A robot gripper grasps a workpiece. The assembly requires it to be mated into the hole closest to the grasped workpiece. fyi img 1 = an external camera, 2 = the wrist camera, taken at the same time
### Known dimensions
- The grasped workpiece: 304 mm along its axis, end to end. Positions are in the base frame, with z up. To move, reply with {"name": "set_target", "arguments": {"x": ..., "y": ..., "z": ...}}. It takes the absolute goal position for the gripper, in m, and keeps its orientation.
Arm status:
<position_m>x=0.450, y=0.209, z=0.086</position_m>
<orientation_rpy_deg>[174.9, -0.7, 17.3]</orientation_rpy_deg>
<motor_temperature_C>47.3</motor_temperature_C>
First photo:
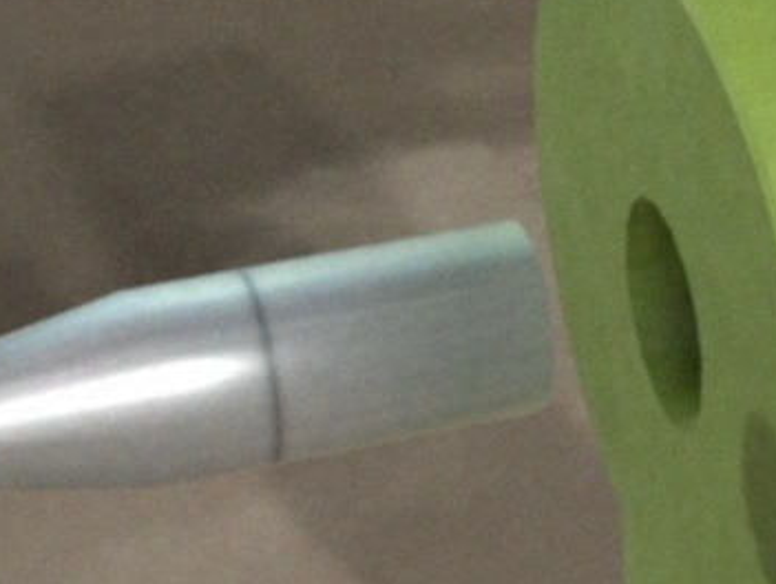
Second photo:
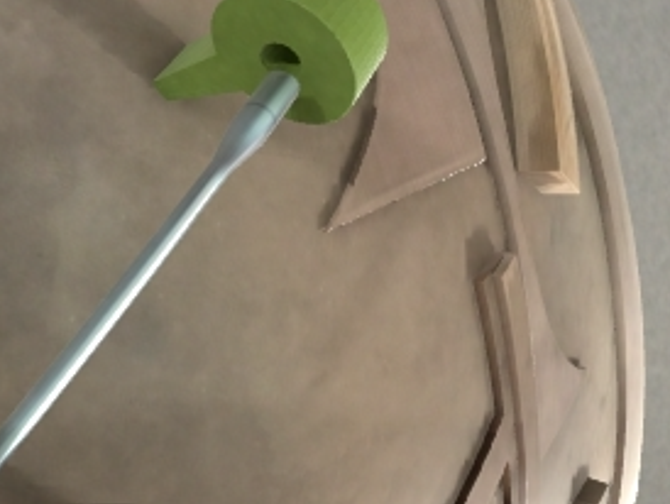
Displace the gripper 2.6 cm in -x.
{"name": "set_target", "arguments": {"x": 0.424, "y": 0.209, "z": 0.086}}
